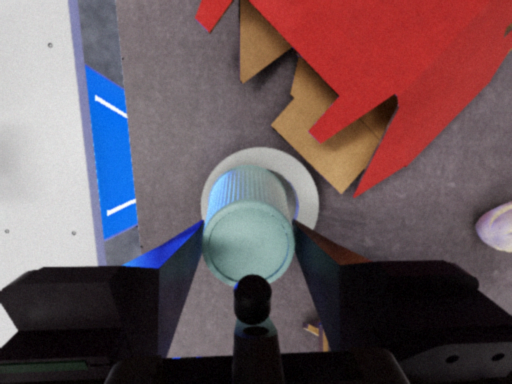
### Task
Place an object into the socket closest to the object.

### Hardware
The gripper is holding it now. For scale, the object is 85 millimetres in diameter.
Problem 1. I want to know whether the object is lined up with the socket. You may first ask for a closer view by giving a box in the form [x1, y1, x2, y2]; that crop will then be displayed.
[160, 130, 320, 290]
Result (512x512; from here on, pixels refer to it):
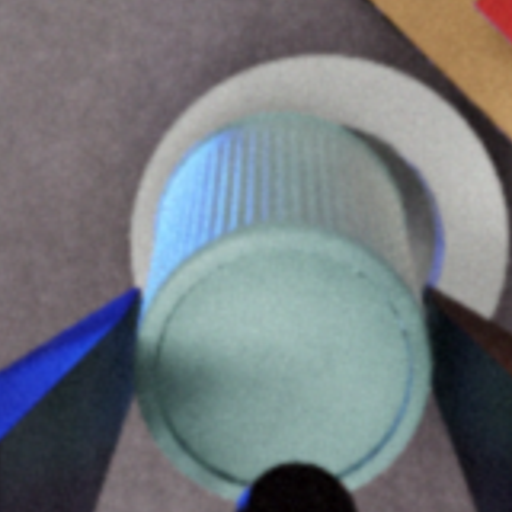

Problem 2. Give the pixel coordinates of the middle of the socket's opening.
(321, 247)

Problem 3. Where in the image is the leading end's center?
(281, 237)

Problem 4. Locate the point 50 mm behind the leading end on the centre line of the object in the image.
(282, 281)

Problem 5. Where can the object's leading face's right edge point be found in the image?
(405, 236)

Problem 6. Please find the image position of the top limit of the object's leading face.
(281, 111)

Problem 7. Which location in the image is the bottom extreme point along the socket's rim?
(321, 367)

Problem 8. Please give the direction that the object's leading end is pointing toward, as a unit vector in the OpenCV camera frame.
[-0.04, -0.18, 0.98]

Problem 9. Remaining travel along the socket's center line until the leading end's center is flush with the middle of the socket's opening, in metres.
Hard to tell when looking along the axis: about 0.0000 to 0.0170 m. A look from the side would settle it.

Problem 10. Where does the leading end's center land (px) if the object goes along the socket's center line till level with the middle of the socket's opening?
(281, 234)

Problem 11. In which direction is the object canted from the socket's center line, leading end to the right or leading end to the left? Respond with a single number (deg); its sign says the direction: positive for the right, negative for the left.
0

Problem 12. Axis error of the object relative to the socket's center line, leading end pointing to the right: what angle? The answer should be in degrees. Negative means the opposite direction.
0

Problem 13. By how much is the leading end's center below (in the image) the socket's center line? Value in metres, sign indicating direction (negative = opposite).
-0.0049

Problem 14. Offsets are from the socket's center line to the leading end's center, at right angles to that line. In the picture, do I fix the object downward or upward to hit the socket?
Fix it downward in the picture.

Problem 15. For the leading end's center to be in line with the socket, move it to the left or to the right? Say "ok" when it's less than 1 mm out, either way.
Right

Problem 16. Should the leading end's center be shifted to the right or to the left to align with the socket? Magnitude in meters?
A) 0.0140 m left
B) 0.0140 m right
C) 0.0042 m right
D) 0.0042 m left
B

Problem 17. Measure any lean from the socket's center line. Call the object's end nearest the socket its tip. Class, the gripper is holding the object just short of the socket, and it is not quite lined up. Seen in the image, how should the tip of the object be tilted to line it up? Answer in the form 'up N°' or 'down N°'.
down 4°

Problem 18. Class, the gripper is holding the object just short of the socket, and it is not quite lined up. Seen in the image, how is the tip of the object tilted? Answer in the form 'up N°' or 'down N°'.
up 4°

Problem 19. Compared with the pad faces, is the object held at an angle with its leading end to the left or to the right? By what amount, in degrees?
Right, 1 degree
